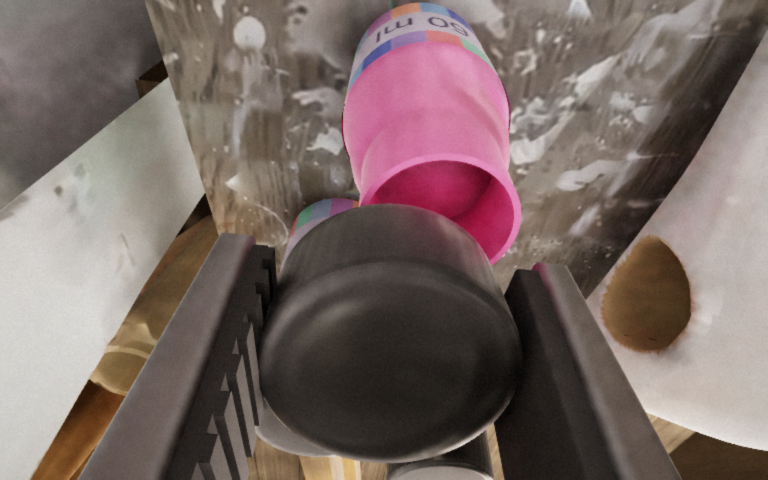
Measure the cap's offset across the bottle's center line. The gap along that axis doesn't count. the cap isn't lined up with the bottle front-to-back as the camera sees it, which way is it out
back, away from the camera

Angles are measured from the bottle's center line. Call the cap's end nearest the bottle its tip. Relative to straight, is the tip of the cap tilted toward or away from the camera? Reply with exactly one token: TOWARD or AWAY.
AWAY

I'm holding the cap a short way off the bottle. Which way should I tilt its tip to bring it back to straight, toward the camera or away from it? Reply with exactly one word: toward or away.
toward

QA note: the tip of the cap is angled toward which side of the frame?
Left

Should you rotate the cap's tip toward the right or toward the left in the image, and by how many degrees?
Toward the right, 2.5°

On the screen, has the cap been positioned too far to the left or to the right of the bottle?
It has been positioned too far to the left.
